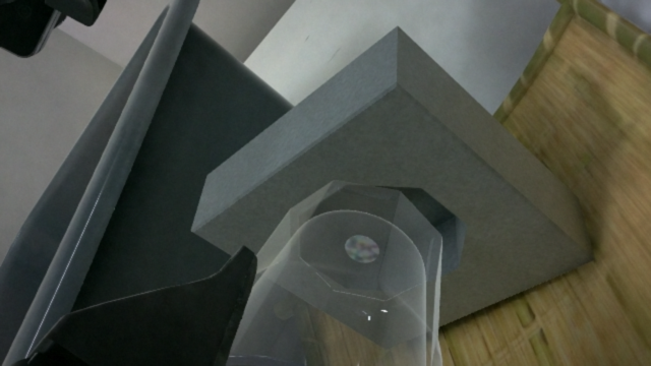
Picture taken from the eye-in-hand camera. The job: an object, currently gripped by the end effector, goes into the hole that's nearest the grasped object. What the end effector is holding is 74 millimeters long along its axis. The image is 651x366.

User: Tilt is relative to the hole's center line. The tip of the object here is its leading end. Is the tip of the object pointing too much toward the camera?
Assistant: No

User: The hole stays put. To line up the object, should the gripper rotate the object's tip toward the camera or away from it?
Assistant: Rotate the tip 11° toward the camera.

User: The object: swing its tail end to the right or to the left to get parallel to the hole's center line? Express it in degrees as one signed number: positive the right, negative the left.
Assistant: 10

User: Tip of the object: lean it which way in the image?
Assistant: Left

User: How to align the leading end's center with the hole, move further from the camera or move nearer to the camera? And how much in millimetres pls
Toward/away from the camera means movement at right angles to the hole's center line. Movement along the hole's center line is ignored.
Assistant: 21.8 mm further

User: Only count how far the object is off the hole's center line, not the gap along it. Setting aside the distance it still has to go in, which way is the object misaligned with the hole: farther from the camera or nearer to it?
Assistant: Nearer

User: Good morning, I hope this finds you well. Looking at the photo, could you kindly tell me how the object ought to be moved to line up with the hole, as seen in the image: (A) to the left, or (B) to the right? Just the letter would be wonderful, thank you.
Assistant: B

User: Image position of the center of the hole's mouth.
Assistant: [380, 242]

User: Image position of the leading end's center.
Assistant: [363, 246]

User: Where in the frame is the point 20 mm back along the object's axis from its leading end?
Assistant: [347, 291]

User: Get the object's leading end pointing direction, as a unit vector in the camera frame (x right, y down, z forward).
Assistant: [0.26, -0.56, 0.79]

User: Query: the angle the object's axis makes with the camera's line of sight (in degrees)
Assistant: 42

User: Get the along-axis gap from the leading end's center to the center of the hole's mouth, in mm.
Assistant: 19.5

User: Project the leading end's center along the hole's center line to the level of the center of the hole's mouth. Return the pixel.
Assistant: [365, 199]
